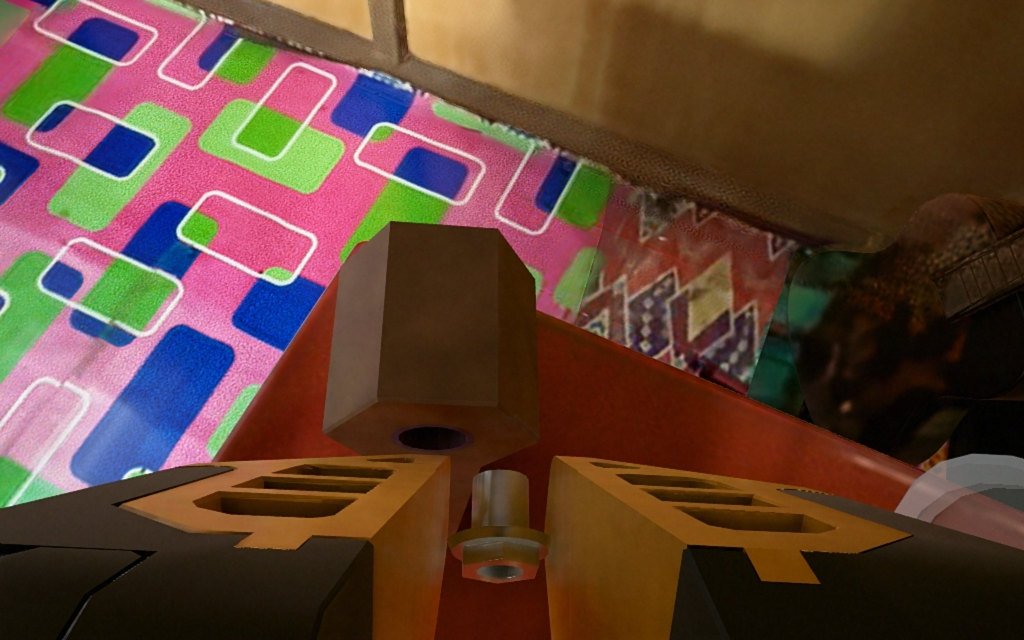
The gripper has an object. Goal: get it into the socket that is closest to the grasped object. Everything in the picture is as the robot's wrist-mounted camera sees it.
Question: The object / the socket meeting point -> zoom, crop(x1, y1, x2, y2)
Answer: crop(340, 310, 670, 640)
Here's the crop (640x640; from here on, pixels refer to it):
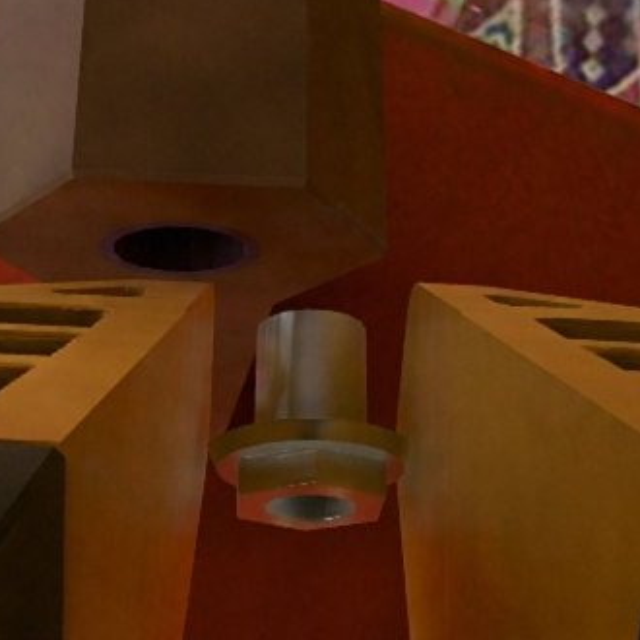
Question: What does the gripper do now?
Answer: Tilt the object's tail end 5° away from the camera, pivoting on its leading end. Move the object 9.9 mm left. Then guide it straight in.
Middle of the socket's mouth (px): (180, 249)
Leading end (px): (311, 330)
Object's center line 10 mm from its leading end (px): (310, 466)
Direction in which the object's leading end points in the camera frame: [0.00, -0.84, 0.55]
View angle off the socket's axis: 70°
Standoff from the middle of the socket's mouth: 6.1 mm
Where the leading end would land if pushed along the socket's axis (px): (311, 250)
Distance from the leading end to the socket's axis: 9.9 mm
